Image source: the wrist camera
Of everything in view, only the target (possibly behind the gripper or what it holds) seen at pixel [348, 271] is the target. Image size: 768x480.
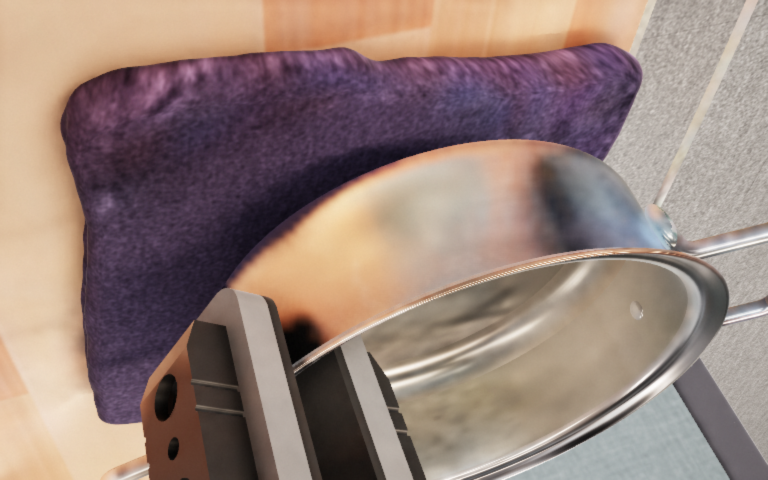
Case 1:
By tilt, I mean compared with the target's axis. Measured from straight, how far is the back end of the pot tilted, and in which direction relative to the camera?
3°, away from the camera

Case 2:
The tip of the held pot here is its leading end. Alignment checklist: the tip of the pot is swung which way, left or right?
right

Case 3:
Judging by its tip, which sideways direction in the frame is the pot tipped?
Right

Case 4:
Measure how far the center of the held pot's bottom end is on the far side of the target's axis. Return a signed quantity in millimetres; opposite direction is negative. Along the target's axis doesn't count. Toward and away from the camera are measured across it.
-5.9

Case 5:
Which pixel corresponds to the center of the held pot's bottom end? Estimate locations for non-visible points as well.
[419, 275]

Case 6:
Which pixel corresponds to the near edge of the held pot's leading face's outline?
[376, 160]

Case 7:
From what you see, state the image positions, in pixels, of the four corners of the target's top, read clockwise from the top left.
[76, 97], [665, 72], [491, 363], [77, 442]

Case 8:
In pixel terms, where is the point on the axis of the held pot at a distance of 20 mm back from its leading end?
[454, 363]

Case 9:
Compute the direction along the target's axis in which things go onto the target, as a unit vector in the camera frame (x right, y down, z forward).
[-0.34, -0.75, 0.56]

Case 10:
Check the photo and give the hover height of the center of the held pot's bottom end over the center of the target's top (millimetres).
11.5

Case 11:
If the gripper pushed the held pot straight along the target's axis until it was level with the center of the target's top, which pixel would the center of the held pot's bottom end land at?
[398, 232]
